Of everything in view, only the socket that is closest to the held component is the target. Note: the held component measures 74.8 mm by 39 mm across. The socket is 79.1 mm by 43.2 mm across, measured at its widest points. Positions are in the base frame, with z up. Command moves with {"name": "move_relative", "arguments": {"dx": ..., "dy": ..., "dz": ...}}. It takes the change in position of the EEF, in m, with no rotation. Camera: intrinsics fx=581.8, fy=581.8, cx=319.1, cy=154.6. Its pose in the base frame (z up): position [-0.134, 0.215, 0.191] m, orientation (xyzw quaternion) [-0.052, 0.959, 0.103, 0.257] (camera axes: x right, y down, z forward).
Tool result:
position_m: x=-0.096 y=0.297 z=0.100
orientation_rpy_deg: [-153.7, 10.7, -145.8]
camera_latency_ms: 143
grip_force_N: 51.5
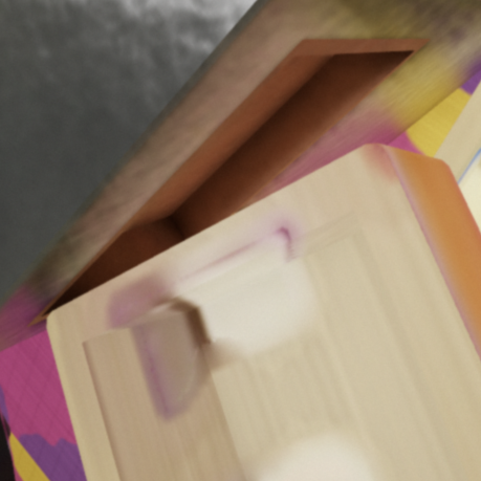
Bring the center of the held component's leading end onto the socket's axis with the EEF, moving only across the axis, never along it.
{"name": "move_relative", "arguments": {"dx": -0.002, "dy": -0.002, "dz": 0.002}}
